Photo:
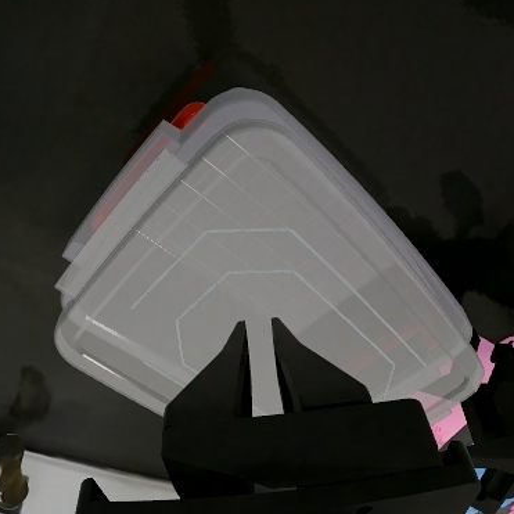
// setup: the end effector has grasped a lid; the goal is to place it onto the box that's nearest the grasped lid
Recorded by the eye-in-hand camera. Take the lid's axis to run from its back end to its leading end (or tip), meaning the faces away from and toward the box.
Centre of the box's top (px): [287, 325]
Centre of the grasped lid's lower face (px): [291, 354]
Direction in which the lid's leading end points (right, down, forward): [-0.05, -0.67, 0.74]
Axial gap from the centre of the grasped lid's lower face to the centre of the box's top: 8.9 mm
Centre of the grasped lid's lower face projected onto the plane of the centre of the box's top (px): [289, 342]
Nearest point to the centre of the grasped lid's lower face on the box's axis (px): [289, 338]
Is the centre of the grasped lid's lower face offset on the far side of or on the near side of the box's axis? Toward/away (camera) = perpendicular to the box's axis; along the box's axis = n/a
Far side
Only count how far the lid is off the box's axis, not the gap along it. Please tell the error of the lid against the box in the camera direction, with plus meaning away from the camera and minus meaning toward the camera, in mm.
+11.5 mm
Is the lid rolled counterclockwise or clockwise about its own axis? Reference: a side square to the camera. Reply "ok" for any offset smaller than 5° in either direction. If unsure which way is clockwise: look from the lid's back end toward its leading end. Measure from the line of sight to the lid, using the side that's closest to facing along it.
Counterclockwise
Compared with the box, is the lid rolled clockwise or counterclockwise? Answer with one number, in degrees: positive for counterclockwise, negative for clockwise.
-1
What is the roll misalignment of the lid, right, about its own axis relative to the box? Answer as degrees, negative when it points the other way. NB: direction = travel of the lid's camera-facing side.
+1
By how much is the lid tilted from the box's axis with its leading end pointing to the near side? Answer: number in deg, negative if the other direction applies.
-4
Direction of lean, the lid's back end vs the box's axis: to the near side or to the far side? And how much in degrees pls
Near side, 4°
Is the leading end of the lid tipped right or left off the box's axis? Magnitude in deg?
Left, 1°
